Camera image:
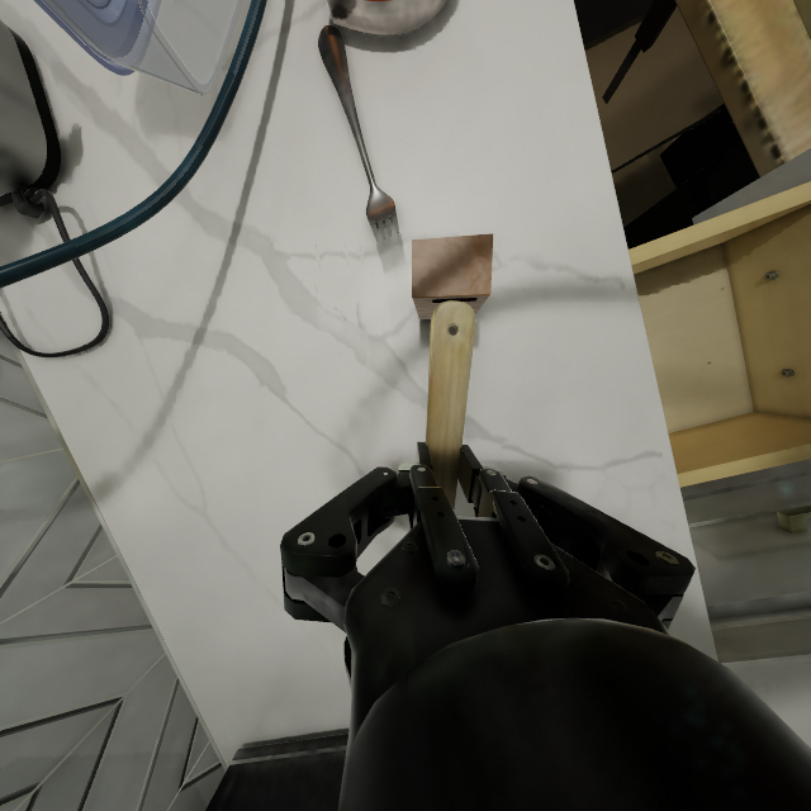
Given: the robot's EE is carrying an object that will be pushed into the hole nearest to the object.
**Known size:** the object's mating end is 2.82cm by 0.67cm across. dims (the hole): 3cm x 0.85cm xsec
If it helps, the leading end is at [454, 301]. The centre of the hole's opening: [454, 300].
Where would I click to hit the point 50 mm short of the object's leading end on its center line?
[447, 381]

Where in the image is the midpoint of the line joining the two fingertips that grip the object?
[441, 456]

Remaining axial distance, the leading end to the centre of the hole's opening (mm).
4 mm

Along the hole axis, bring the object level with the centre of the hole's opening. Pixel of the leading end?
[455, 294]

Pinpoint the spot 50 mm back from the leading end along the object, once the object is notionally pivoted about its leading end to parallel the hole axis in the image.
[453, 381]

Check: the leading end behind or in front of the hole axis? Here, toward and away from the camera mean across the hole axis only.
in front

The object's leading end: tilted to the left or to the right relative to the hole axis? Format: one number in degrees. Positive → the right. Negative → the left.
4

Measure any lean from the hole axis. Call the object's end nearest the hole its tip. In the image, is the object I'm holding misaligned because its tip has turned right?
Yes

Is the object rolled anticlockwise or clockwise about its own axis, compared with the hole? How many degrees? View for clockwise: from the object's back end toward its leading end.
clockwise, 8 deg

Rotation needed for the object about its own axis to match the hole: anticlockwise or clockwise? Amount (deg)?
anticlockwise, 8 deg

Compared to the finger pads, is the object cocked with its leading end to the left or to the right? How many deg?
left, 1 deg
